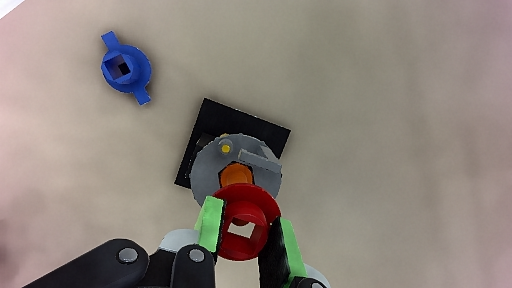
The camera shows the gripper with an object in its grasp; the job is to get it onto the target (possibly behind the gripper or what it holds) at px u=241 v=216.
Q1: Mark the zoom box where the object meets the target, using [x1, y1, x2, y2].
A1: [180, 150, 310, 280]
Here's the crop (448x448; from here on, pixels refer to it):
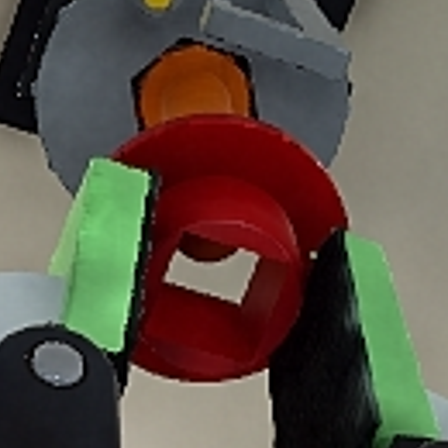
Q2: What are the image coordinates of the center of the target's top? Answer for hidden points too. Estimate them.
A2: (210, 228)
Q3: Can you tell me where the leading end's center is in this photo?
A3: (210, 243)
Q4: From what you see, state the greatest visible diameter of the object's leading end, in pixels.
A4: 276 px
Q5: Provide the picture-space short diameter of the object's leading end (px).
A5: 253 px
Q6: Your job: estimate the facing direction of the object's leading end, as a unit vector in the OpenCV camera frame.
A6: [-0.11, -0.18, 0.98]
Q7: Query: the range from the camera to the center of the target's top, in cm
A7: 14.5 cm
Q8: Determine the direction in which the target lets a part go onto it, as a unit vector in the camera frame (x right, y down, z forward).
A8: [-0.10, -0.19, 0.98]
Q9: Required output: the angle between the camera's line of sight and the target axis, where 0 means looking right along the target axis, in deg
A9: 25.6°
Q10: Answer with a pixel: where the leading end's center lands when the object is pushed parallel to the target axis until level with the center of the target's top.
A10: (210, 241)
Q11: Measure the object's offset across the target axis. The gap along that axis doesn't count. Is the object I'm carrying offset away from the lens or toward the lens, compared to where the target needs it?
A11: It's offset away from the lens.
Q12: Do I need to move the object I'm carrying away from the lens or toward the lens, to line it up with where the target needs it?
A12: I need to move it toward the lens.
